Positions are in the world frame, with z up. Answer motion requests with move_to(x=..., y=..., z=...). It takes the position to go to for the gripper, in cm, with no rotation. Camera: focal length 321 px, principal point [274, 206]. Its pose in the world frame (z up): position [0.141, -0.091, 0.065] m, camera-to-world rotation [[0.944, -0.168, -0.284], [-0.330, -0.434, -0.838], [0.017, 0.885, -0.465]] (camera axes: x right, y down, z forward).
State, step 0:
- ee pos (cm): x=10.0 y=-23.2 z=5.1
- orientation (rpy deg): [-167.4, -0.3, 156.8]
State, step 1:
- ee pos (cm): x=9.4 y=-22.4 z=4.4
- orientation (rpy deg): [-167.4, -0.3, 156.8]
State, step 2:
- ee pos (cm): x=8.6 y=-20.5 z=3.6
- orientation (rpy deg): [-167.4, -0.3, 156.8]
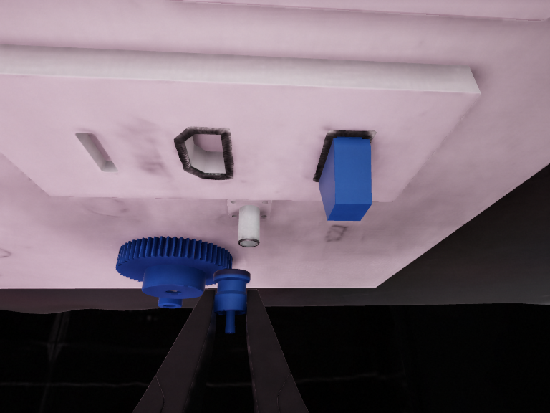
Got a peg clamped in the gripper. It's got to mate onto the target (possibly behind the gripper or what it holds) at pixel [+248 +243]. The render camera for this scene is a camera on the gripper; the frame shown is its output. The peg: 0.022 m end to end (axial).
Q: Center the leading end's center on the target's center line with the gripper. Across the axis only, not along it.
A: move_to(x=9.5, y=-20.0, z=3.6)
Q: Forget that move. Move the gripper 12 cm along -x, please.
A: move_to(x=-3.4, y=-20.5, z=3.6)
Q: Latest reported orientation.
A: [-167.4, -0.3, 156.8]
